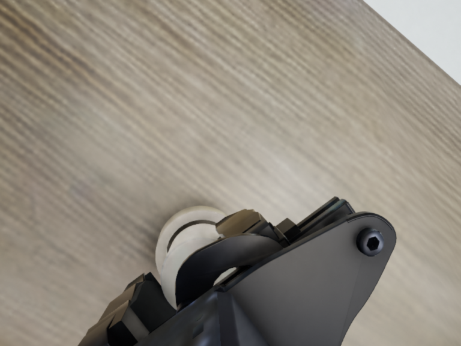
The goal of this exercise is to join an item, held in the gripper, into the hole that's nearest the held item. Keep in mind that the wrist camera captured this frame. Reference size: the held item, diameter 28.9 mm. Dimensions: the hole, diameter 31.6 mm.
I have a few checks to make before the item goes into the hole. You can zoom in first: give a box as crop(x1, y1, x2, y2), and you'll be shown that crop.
crop(100, 180, 260, 340)
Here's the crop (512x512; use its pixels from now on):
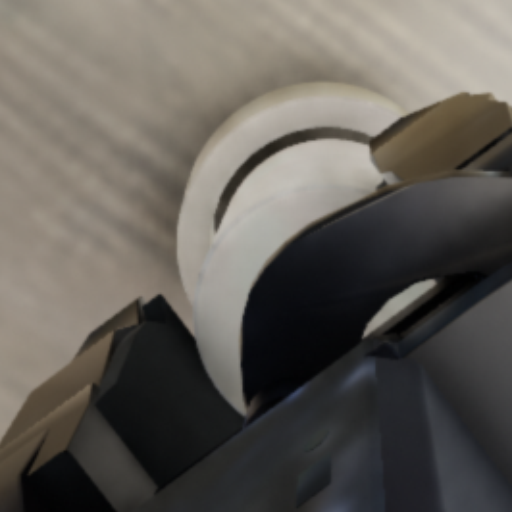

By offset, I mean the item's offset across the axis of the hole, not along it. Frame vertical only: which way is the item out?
Toward the top

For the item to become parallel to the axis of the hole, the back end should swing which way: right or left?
right
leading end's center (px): (330, 247)
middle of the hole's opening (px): (325, 241)
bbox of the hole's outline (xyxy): [210, 128, 437, 353]
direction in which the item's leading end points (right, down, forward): [-0.05, -0.04, 1.00]
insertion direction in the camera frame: [-0.13, -0.05, 0.99]
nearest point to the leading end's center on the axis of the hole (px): (330, 260)
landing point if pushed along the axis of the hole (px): (325, 228)
